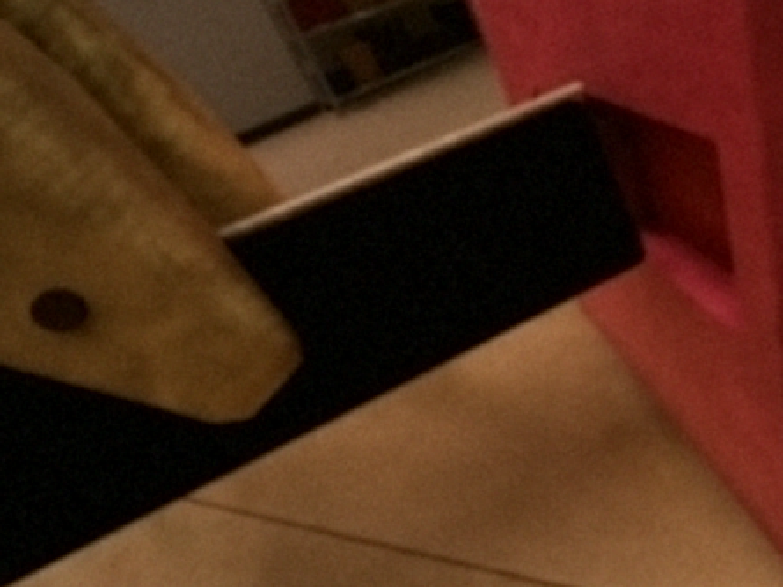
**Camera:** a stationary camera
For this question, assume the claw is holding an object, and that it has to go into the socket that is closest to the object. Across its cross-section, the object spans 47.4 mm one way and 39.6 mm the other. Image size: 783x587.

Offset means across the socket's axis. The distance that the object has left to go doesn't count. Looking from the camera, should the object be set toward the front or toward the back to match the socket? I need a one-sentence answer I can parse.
It should be set toward the front.
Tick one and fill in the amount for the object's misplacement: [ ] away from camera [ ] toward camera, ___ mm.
Away from camera, 14.3 mm
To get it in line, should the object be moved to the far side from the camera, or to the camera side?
To the camera side, 14.3 mm.
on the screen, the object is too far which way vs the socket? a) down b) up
b
